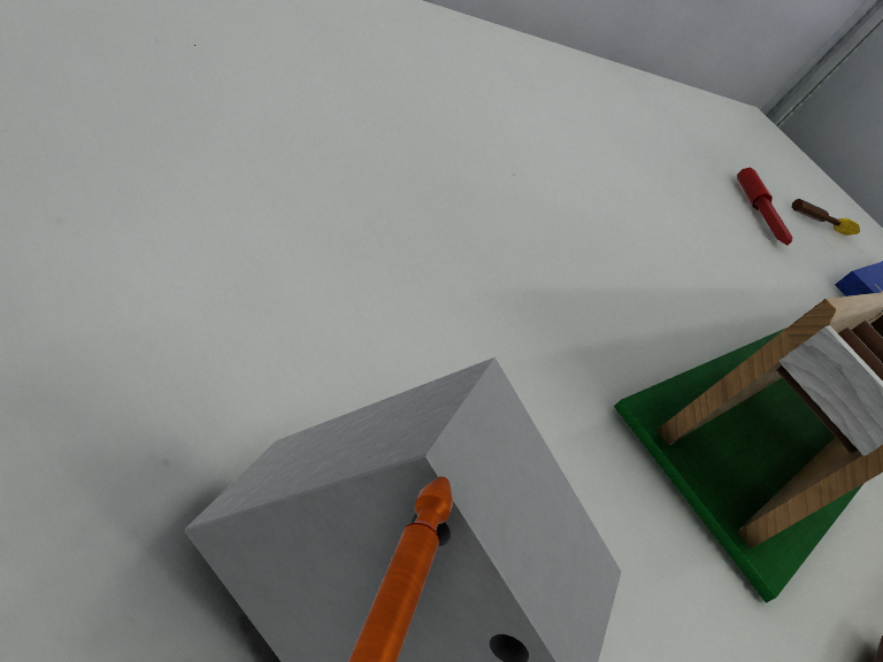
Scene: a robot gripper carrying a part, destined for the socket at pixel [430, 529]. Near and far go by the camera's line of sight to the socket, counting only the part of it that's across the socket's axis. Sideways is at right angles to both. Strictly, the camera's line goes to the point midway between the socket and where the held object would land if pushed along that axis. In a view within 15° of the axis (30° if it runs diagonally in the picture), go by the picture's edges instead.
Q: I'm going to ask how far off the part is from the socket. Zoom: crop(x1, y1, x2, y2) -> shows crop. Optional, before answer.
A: crop(270, 272, 660, 662)
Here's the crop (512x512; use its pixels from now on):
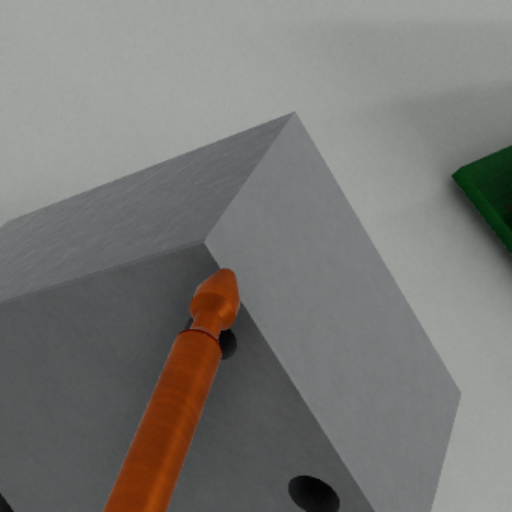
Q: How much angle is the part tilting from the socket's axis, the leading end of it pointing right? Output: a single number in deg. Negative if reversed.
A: -8
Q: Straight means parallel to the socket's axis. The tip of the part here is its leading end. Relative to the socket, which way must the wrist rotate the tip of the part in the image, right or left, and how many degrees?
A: Right, 8 degrees
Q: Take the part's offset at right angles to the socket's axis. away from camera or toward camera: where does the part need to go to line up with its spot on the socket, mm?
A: away from camera, 11.9 mm
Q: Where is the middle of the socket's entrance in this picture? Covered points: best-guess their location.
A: (210, 337)
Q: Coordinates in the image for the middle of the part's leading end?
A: (227, 274)
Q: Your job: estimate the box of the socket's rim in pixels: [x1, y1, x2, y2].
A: [184, 314, 236, 360]
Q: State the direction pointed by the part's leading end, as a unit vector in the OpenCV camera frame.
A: [0.25, -0.47, 0.85]
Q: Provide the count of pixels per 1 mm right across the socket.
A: 8.5
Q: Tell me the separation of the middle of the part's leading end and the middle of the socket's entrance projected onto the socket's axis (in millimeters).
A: 1.6
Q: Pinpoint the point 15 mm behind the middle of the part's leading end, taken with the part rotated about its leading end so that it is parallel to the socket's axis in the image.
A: (167, 366)
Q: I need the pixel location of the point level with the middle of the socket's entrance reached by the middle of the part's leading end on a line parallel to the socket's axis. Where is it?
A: (232, 265)
